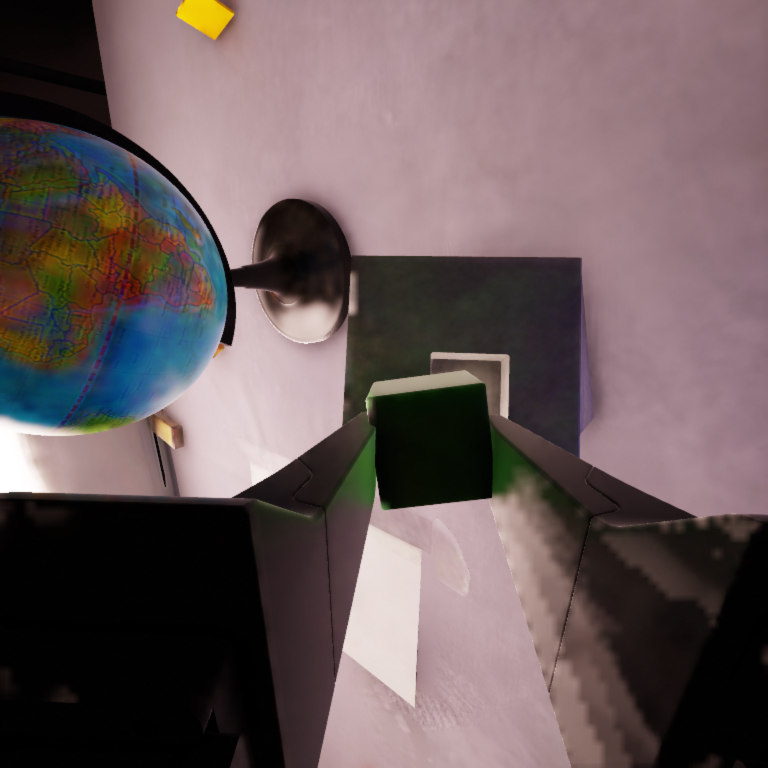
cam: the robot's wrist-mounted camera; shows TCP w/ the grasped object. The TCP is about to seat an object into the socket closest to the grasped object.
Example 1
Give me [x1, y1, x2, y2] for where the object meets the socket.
[270, 260, 540, 530]
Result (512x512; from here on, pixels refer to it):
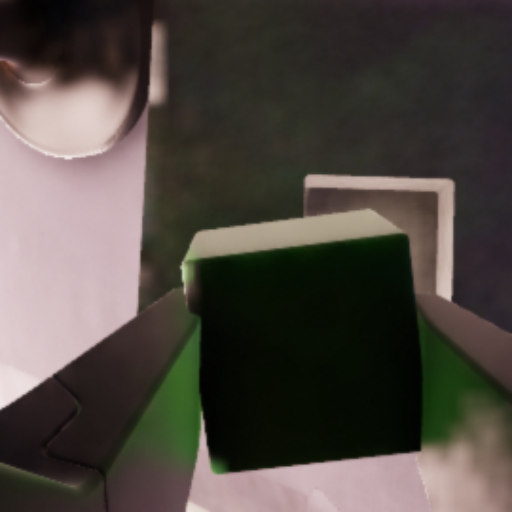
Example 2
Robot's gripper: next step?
Tilt the object's rear end 3° left and 13° up in the image, pivoting on its leading end. Roll it 10° clockwise, as seen from its rear end. Move the object 15.5 mm right and 10.4 mm up in the image. Then slide it straight in.
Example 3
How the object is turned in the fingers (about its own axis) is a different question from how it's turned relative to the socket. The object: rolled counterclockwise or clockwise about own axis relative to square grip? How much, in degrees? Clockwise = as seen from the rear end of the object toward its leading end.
Counterclockwise, 9°
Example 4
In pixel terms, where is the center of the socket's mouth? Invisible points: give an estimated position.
[376, 250]
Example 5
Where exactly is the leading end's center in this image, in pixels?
[294, 306]
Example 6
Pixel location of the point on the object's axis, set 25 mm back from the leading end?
[306, 353]
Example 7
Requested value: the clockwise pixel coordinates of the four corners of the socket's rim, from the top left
[304, 174], [454, 179], [450, 328], [299, 320]
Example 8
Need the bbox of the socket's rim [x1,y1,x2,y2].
[299, 174, 454, 328]
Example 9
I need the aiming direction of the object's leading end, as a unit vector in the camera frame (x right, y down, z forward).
[0.04, -0.14, 0.99]
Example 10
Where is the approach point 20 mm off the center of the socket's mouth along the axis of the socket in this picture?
[389, 242]
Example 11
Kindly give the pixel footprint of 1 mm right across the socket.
5.4
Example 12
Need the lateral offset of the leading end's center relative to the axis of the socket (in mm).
18.7 mm
